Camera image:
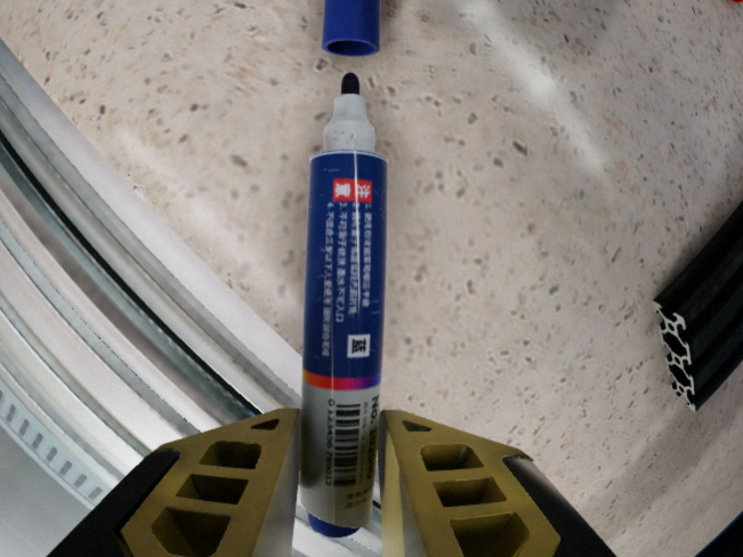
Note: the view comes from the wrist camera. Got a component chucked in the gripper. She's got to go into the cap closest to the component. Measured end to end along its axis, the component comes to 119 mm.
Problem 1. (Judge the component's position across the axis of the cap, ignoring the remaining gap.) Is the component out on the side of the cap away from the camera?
No
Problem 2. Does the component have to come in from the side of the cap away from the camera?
No
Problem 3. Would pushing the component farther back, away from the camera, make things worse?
No
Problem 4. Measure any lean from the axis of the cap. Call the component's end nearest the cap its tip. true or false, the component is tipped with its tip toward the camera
false
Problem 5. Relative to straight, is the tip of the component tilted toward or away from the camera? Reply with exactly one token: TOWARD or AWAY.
AWAY
